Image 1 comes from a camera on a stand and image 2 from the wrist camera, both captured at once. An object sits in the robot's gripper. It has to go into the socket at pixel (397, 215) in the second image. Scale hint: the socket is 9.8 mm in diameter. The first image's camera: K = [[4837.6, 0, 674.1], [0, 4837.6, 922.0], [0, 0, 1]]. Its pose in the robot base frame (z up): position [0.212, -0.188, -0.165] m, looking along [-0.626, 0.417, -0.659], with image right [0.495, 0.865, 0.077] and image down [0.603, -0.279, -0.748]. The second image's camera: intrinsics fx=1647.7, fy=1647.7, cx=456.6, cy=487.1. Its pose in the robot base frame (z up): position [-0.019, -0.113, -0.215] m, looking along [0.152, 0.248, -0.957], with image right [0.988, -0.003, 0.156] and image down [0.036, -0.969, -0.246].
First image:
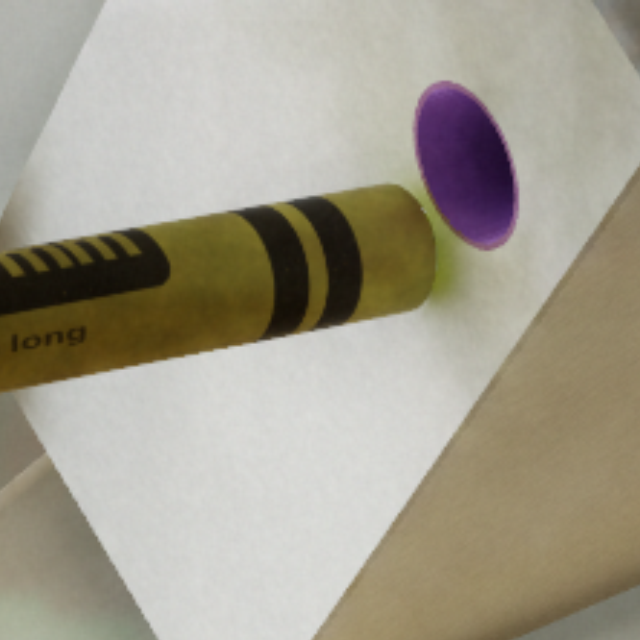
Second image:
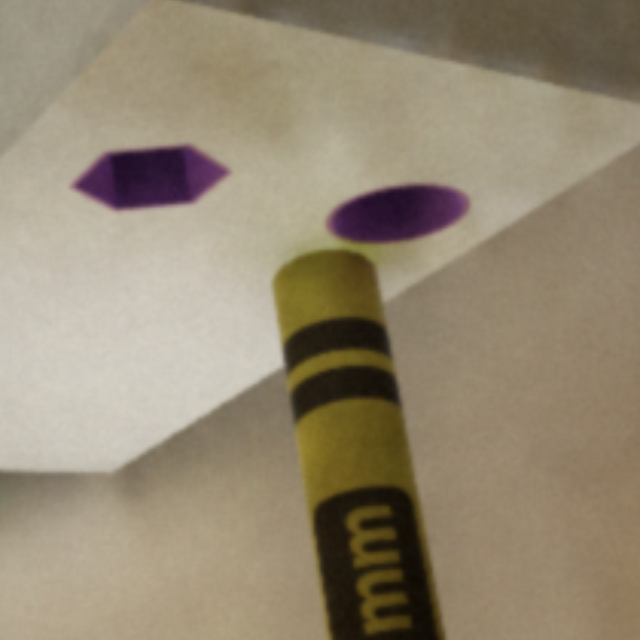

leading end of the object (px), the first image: (400, 247)
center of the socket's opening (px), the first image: (465, 166)
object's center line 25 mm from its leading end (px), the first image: (67, 309)
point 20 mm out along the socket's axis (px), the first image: (193, 265)
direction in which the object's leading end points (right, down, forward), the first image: [0.75, -0.23, 0.61]
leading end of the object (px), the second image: (323, 275)
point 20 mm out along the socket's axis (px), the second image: (441, 480)
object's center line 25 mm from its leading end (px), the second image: (376, 577)
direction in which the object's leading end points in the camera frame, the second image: [-0.18, -0.91, 0.38]
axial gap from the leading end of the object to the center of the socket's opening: 0.9 mm
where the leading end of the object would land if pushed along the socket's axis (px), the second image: (322, 264)
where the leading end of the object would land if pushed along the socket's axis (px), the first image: (412, 242)

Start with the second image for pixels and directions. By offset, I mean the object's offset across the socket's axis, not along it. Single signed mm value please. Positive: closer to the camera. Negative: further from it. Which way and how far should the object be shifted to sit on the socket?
7.4

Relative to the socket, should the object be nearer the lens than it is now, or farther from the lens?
Nearer

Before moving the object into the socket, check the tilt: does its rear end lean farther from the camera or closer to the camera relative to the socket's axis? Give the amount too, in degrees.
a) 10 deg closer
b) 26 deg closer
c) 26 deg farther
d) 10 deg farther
a

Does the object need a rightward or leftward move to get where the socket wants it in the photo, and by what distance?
Rightward, 6.1 mm

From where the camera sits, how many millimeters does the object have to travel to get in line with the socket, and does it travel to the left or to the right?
6.1 mm, to the right

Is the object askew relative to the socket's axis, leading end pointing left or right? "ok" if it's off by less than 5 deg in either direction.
ok
